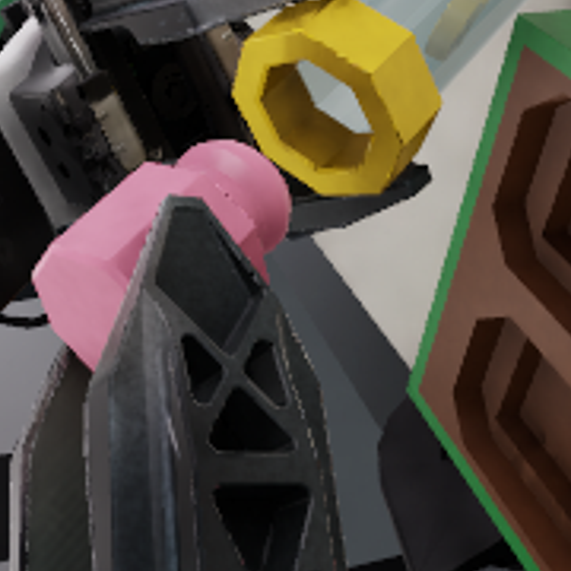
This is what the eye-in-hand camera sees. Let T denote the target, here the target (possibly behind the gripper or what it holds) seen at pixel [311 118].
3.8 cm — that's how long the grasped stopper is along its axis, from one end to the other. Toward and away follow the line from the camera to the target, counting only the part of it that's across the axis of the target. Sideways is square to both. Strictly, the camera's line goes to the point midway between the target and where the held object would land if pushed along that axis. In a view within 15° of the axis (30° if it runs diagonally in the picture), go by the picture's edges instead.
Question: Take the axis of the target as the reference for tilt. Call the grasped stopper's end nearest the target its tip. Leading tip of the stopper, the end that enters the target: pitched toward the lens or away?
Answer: Away

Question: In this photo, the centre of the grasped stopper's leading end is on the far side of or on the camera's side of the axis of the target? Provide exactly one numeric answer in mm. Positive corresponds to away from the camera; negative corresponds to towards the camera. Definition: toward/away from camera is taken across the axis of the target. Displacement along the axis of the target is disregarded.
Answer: -1.6

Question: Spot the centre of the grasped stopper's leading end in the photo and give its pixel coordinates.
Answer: x=244, y=186

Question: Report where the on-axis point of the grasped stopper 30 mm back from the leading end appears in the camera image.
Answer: x=135, y=294

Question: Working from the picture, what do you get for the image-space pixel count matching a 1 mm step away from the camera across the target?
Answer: 3.5

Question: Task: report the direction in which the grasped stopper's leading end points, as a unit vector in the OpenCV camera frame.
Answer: [0.60, -0.55, 0.58]

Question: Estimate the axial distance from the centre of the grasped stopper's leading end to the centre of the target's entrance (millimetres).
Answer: 22.0 mm

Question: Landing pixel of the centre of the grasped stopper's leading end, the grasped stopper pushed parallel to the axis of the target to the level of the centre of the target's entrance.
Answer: x=316, y=115

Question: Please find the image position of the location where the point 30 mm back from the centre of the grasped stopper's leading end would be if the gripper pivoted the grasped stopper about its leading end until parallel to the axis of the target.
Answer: x=127, y=299
